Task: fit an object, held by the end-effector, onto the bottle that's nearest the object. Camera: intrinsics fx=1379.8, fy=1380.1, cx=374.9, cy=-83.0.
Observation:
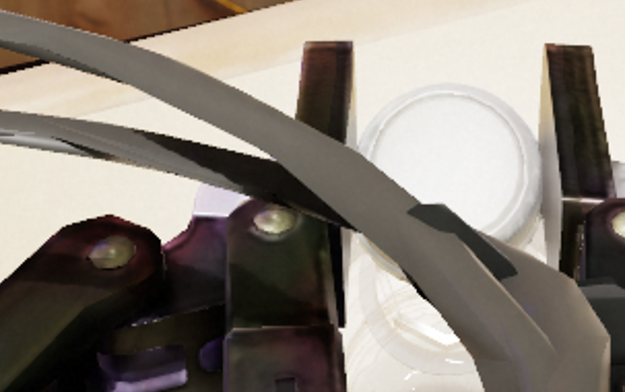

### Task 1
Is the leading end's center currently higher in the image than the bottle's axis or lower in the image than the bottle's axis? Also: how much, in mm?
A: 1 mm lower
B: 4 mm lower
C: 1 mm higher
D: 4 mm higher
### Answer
D

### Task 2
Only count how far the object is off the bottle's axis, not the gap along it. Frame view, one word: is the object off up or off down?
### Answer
up

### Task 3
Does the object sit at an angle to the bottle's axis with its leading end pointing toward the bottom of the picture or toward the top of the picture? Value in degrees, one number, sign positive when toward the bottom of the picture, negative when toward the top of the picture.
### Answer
-1

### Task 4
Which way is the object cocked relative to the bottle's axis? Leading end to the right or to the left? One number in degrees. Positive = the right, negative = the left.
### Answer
-1

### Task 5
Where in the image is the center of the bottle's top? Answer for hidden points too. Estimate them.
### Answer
[449, 267]

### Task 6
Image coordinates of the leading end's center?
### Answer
[445, 188]

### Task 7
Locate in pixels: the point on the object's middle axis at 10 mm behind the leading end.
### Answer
[446, 170]

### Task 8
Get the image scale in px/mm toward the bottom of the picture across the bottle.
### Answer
6.0

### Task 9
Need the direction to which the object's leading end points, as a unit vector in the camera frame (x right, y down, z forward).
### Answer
[0.03, 0.45, 0.89]

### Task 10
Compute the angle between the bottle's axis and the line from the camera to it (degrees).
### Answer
14°

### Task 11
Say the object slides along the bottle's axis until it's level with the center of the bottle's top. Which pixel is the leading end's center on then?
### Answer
[446, 243]

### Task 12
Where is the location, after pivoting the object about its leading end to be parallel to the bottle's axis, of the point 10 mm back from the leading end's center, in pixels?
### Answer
[445, 168]
